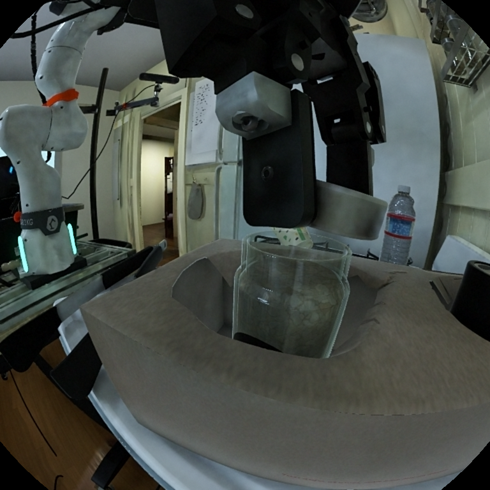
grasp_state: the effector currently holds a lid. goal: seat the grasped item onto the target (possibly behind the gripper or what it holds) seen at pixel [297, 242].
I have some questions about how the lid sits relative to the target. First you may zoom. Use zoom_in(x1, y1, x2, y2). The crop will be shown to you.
zoom_in(240, 130, 480, 370)
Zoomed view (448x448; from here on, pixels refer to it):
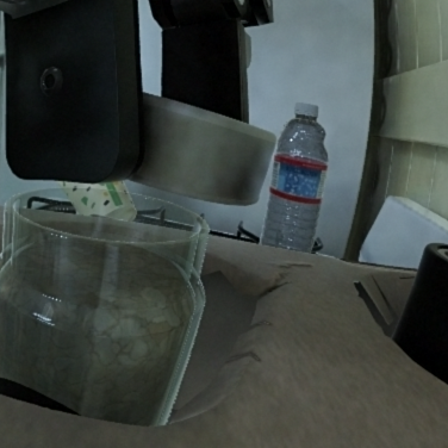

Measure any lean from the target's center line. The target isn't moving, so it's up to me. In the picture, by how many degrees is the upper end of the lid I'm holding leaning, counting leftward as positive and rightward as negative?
-9°

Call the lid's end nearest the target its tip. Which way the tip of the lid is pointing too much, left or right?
It points too much to the left.

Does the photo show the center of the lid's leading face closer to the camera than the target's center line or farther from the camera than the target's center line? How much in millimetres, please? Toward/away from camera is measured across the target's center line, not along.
Farther, 6.3 mm

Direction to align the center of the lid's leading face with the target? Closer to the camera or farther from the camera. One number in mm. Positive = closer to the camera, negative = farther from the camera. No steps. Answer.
6.3

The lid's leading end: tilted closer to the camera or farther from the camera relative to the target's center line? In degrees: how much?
Farther, 3°

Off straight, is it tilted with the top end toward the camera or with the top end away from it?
Top toward

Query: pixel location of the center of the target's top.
[107, 209]

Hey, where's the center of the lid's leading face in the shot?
[150, 162]

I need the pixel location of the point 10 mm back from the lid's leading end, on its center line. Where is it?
[163, 113]

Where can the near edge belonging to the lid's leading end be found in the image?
[153, 188]

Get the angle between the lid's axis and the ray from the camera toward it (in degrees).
81°

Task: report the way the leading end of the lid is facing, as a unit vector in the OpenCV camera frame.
[-0.18, 0.91, 0.36]

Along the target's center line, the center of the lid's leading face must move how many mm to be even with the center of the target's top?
9.0 mm

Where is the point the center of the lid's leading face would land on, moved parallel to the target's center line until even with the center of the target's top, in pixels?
[145, 206]

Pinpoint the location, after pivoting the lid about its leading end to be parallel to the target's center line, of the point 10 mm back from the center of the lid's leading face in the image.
[156, 111]

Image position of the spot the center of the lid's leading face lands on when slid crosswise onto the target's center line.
[113, 161]
